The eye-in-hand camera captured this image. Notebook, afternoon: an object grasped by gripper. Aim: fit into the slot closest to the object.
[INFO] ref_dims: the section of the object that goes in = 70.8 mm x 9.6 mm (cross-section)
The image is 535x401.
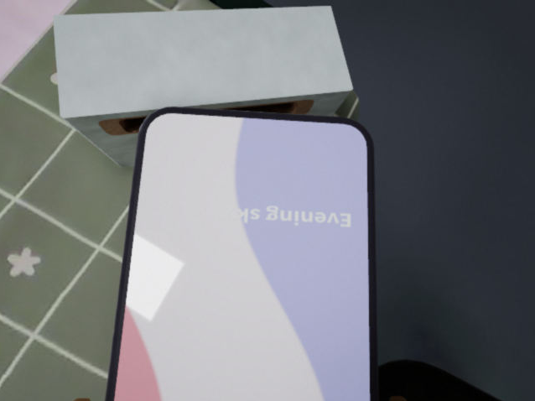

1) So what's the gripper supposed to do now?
Swing the object's tail end 13 deg right, pivoting on its leading end. Roll it 6 deg clockwise, as seen from its tail end. Shift the object 15.9 mm left and 26.1 mm away from the camera. Then push it straight in.
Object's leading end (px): (259, 116)
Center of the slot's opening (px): (214, 117)
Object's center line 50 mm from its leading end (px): (250, 280)
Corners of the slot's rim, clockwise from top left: (116, 120), (300, 101), (293, 114), (126, 133)
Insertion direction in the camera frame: [-0.19, -0.97, 0.16]
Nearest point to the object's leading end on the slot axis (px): (220, 153)
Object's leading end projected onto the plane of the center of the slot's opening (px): (250, 70)
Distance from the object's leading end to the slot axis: 30.6 mm
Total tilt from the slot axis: 14 deg
